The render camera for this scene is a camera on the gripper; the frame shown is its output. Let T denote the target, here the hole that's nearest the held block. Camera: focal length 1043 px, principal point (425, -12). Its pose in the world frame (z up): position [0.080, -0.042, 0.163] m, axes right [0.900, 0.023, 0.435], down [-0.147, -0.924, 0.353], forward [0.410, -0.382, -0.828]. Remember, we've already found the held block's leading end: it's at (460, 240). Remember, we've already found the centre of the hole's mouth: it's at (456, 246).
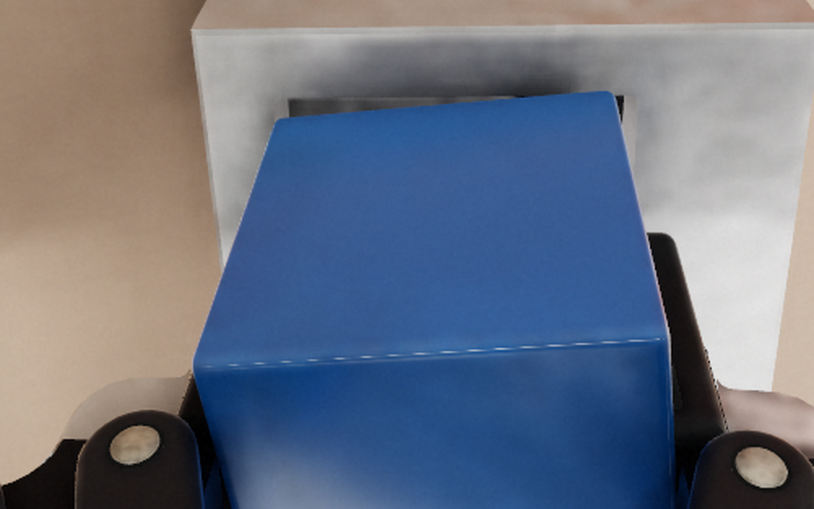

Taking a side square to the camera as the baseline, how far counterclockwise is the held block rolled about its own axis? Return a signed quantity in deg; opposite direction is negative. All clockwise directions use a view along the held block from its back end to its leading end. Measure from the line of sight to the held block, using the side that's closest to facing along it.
8
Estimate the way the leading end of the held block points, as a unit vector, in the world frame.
[0.48, 0.03, -0.88]
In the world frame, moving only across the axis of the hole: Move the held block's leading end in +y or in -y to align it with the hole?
-y
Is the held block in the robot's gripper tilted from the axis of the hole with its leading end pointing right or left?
right
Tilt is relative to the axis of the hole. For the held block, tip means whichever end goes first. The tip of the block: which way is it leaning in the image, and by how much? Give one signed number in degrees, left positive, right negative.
-2°
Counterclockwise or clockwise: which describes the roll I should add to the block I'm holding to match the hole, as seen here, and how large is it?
Clockwise, 6°.
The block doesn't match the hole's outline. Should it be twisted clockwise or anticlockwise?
clockwise
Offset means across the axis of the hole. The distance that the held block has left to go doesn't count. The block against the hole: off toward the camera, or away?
toward the camera
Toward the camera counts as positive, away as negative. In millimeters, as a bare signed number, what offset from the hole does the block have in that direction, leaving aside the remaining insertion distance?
3
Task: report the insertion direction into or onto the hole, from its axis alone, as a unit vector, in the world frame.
[0.45, 0.02, -0.89]
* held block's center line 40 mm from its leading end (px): (453, 454)
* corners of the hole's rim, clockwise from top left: (272, 98), (638, 95), (620, 378), (298, 378)
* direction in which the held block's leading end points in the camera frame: [0.05, -0.41, 0.91]
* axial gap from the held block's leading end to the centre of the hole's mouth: 0.3 cm
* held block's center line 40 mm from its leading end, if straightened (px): (463, 451)
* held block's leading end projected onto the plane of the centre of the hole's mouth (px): (460, 229)
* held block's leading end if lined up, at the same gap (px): (457, 257)
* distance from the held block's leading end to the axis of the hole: 0.3 cm
